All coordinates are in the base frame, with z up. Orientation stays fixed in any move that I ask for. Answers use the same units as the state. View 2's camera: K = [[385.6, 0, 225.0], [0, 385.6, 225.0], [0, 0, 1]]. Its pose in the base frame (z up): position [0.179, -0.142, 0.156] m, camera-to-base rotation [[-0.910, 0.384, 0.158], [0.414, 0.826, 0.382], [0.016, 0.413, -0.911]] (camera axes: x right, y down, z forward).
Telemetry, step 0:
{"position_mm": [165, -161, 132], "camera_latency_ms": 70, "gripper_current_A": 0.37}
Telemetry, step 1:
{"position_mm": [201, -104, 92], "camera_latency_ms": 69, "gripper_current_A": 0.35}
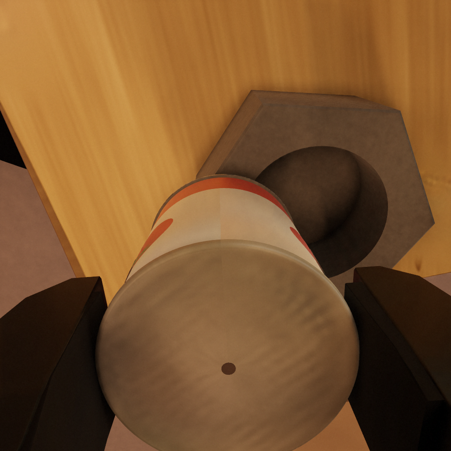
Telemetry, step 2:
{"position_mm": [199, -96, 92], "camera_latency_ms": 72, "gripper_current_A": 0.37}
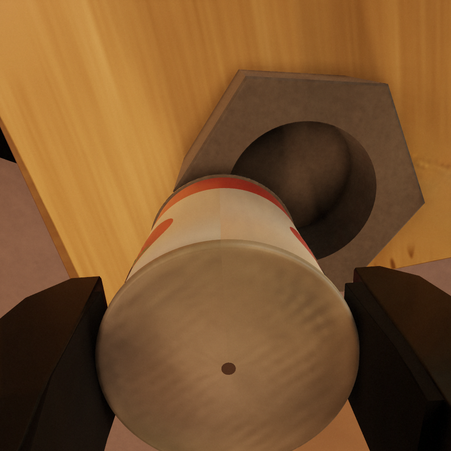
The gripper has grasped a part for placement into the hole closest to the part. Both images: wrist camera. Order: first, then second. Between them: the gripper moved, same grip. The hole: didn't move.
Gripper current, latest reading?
0.37 A
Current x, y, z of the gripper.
[199, -96, 92]
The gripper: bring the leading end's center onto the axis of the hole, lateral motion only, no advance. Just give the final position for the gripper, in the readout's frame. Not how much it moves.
[171, -98, 92]
